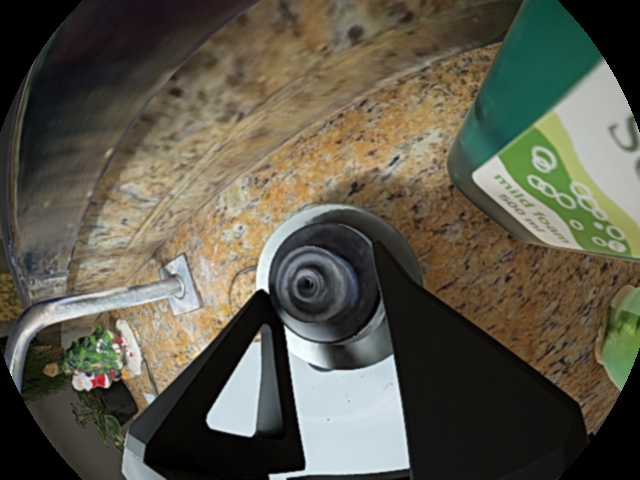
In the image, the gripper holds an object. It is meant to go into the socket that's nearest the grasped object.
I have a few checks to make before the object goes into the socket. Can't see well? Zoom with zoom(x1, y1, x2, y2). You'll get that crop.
zoom(200, 200, 450, 450)
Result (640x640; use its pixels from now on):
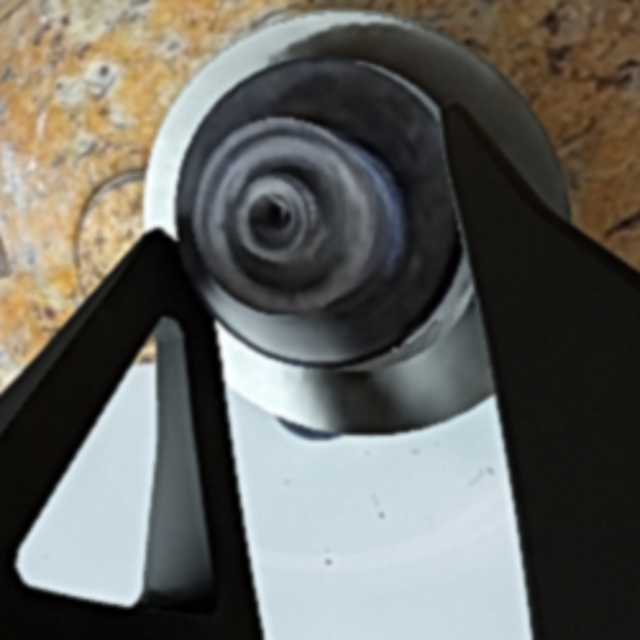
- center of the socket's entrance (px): [336, 242]
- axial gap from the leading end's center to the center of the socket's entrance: 8 mm
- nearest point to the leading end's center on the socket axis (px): [323, 255]

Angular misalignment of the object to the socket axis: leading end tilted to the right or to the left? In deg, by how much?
right, 3.8°

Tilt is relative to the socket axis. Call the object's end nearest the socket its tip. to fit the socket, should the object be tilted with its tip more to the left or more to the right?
left

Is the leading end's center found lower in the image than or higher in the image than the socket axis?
higher

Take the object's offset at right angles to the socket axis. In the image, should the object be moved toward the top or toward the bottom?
Bottom
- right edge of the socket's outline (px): [482, 251]
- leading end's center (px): [321, 212]
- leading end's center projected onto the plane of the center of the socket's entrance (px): [335, 202]

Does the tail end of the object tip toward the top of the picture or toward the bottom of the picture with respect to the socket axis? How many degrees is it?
up, 10.0°

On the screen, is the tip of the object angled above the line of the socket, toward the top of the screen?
No
